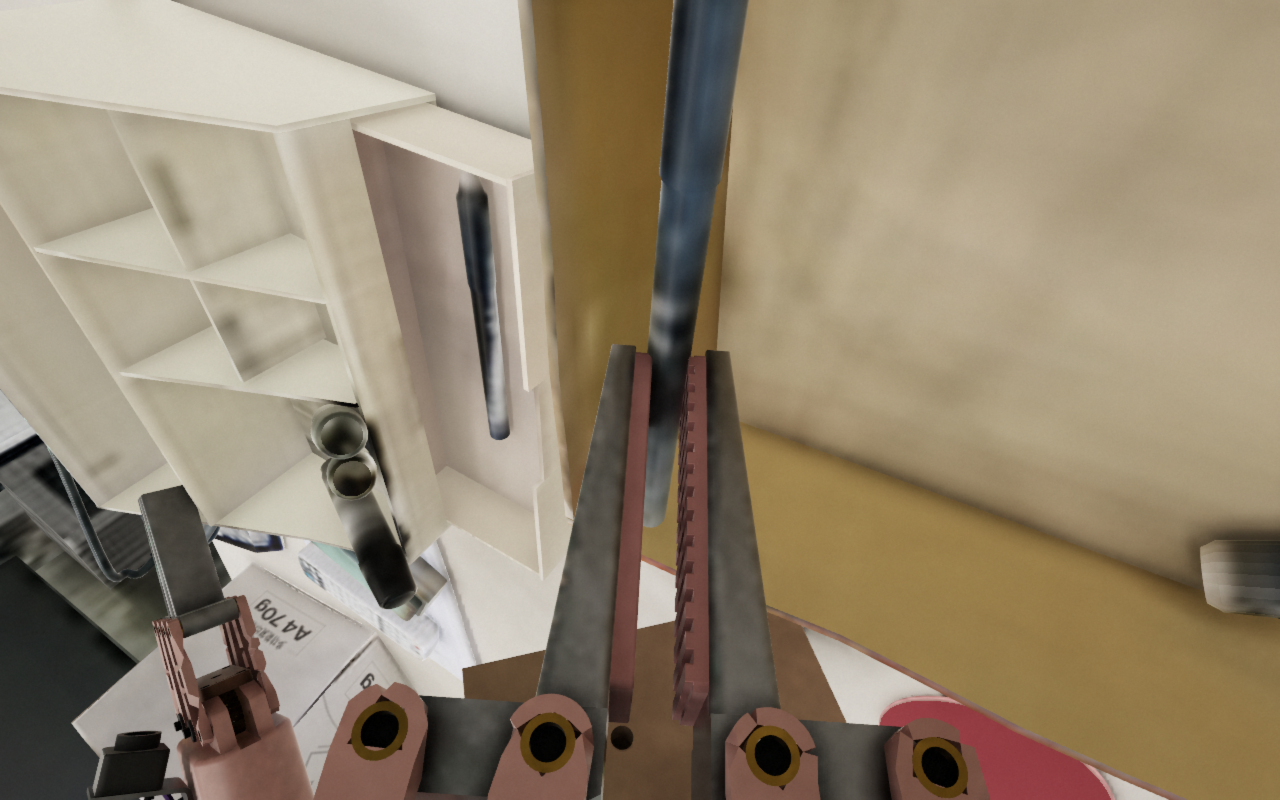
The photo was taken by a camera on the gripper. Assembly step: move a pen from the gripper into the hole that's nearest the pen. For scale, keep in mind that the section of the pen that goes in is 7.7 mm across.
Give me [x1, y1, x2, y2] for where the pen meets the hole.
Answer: [380, 300, 880, 800]
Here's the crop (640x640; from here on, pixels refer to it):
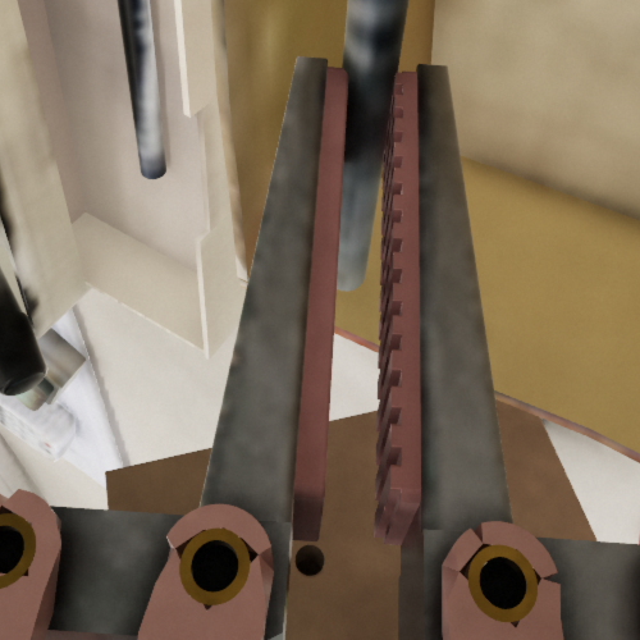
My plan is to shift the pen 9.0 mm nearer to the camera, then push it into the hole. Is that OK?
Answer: Not yet. Swing the pen's rear end 6° further from the camera, pivoting on its leading end. Then make that move, and slide it straight in.
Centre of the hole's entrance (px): [309, 560]
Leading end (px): [345, 275]
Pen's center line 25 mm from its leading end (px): [353, 202]
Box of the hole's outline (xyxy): [295, 544, 324, 575]
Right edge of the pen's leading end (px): [365, 278]
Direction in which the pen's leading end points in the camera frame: [-0.05, 0.63, 0.77]
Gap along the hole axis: 125.4 mm
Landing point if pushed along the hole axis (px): [312, 527]
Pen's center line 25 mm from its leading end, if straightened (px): [356, 189]
